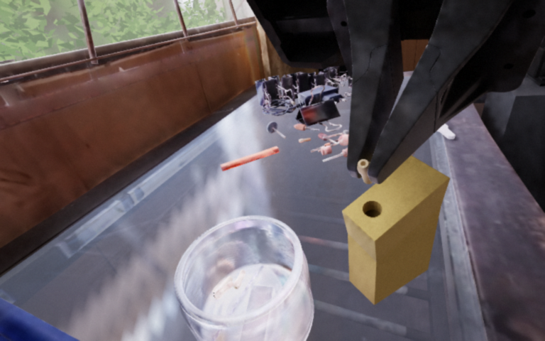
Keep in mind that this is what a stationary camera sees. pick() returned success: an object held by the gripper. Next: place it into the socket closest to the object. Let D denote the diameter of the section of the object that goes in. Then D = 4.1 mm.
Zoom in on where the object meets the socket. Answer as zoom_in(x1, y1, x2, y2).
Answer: zoom_in(330, 120, 440, 230)
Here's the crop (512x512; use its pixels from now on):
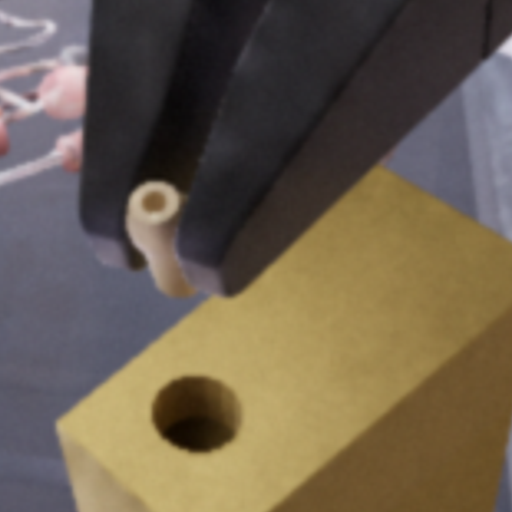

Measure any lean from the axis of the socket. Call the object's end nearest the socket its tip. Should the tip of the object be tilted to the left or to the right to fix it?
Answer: The tip should be tilted to the left.

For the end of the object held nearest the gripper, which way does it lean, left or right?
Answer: left

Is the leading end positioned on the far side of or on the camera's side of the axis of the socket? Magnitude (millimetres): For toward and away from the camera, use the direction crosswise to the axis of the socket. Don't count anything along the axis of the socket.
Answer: camera's side, 0.4 mm

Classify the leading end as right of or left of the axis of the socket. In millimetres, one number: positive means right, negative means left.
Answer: -0.5

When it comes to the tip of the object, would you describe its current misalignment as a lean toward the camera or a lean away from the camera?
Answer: Away

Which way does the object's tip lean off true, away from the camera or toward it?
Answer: Away
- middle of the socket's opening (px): (196, 412)
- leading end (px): (181, 279)
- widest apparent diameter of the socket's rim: 92 px
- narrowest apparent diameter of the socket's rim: 75 px
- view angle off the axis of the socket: 28°
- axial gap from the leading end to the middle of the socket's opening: 25.9 mm
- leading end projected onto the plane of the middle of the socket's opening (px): (192, 416)
